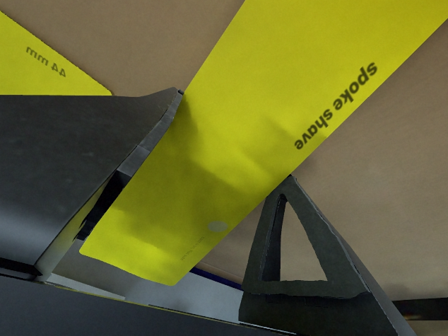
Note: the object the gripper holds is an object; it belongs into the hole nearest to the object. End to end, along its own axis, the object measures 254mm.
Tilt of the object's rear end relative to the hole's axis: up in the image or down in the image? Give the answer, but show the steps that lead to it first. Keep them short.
Leading end at [129, 271]
50 mm back along its center line: [164, 230]
If it were straight, that would be at [163, 258]
The difference has a component of 29.2 px up in the image
At about 1.66 px/mm, that's 29.2 / 1.66 = 17.6 mm
Its rear end leans asin(17.6 / 50) = 21° that way, so its leading end points down in the image
Final answer: up
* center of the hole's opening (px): [75, 291]
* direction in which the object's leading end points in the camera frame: [-0.62, 0.72, 0.30]
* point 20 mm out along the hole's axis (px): [79, 289]
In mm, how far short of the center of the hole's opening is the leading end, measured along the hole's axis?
Can't tell exactly from nearly end-on: probably 134 to 168 mm. A side view would settle it.
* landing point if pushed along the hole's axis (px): [76, 292]
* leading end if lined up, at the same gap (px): [128, 269]
